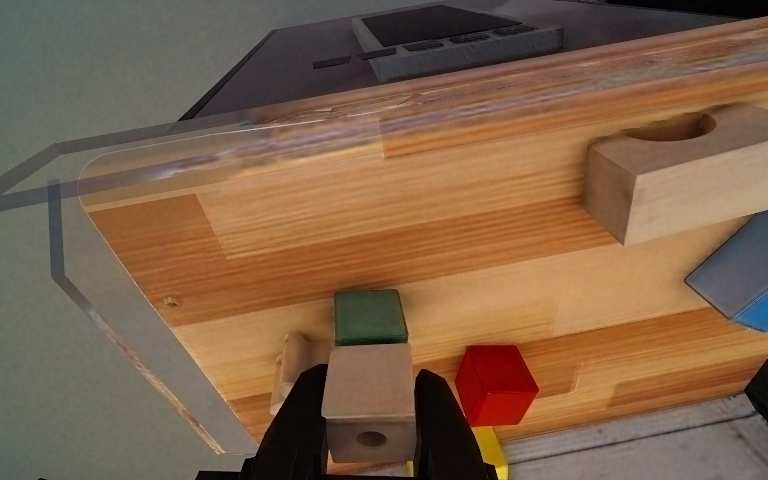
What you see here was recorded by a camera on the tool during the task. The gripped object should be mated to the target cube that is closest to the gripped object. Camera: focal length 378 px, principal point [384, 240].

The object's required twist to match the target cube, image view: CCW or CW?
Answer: CW

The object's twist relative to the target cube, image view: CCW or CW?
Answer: CCW

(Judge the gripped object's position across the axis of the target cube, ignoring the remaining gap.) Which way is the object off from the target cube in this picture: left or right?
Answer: right

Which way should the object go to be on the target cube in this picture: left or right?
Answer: left

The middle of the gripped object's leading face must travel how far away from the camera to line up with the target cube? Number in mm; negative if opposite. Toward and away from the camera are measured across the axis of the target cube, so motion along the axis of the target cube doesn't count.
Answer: +3.3

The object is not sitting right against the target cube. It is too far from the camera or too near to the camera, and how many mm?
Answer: Too near to the camera, by 3.3 mm.

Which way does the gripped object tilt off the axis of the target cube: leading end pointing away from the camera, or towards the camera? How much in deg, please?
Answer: Away, 1°

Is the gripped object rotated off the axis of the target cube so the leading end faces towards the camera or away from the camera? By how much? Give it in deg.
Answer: Away, 1°

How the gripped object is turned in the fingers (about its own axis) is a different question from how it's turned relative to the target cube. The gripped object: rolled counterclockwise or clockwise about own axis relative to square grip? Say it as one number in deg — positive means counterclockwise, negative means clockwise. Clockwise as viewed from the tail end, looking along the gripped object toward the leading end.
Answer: +7
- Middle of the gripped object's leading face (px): [373, 368]
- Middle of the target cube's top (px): [371, 362]
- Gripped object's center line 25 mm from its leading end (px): [371, 430]
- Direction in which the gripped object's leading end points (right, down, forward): [0.01, -0.57, 0.82]
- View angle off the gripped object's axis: 53°
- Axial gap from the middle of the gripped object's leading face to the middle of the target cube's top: 5.1 mm
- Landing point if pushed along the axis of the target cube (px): [372, 357]
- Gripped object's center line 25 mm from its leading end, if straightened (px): [381, 429]
